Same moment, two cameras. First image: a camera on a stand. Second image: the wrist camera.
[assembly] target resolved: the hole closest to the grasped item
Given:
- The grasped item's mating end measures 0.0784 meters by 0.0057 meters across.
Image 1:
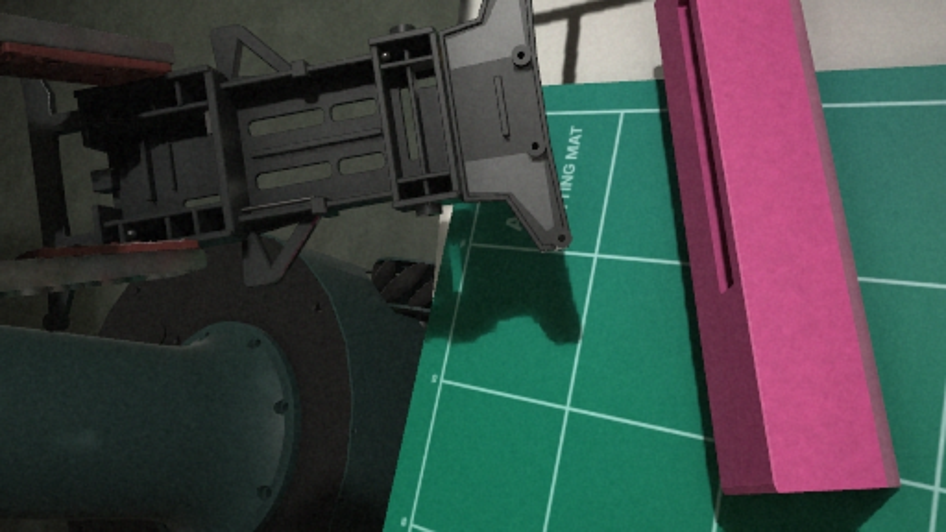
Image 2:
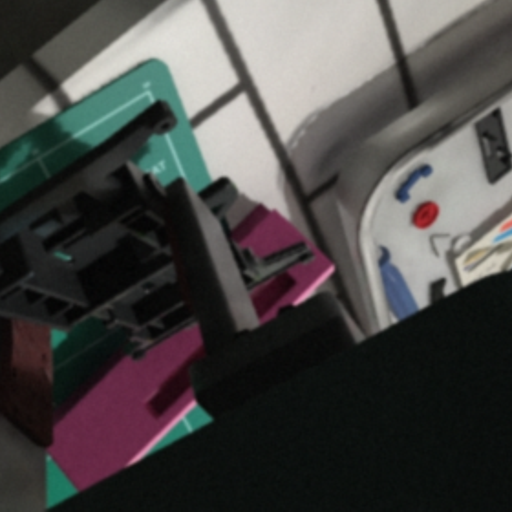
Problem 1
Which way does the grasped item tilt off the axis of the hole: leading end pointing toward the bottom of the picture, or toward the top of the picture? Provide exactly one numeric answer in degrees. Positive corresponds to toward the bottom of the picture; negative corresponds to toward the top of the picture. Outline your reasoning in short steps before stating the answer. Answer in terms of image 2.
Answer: Leading end at (220, 305)
50 mm back along its center line: (170, 281)
If it were straight, that would be at (196, 294)
The difference has a component of 14.3 px toward the top of the picture
At about 3.2 px/mm, that's 14.3 / 3.2 = 4.5 mm
Its rear end leans asin(4.5 / 50) = 5° that way, so its leading end points toward the bottom of the picture
Final answer: 5
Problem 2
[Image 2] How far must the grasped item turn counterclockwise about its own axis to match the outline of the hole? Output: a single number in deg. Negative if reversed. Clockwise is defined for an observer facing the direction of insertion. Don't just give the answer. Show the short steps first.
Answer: Across its leading end, its midline runs from (134, 355) to (312, 252)
Matched to the hole, that would run from (148, 378) to (294, 230)
So it's rolled about 15° clockwise
Final answer: 15
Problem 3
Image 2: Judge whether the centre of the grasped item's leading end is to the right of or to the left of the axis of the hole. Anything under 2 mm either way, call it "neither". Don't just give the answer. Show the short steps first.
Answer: Leading end at (220, 305), hole at (218, 343)
Gap along the axis ≈ 36.6 mm
Pushed straight in, it lands at (233, 311)
Its miss has a component of 15.7 px right
Scale that way ≈ 2.4 px/mm
Offset = 15.7 / 2.4 = 6.5 mm
Final answer: Right
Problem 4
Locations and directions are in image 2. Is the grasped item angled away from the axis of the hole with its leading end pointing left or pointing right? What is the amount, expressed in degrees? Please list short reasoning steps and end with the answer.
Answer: Leading end at (220, 305)
50 mm back along its center line: (170, 281)
If it were straight, that would be at (196, 294)
The difference has a component of 26.7 px left
At about 3.15 px/mm, that's 26.7 / 3.15 = 8.5 mm
Its rear end leans asin(8.5 / 50) = 10° that way, so its leading end points right
Final answer: Right, 10°
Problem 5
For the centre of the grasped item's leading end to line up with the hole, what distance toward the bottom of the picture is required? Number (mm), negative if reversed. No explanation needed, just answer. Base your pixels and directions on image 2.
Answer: 13.1
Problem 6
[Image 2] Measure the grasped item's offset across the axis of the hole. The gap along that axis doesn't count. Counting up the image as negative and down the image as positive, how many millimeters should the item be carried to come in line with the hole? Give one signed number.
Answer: +13.1 mm
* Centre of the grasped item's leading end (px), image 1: (550, 99)
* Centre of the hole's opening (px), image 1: (702, 131)
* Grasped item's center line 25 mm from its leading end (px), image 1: (456, 116)
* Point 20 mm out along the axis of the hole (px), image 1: (623, 134)
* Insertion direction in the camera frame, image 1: [1.00, -0.04, 0.02]
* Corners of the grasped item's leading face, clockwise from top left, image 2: (131, 348), (308, 245), (316, 258), (137, 362)
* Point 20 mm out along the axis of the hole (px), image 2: (210, 342)
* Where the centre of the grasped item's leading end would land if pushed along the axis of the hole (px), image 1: (689, 94)
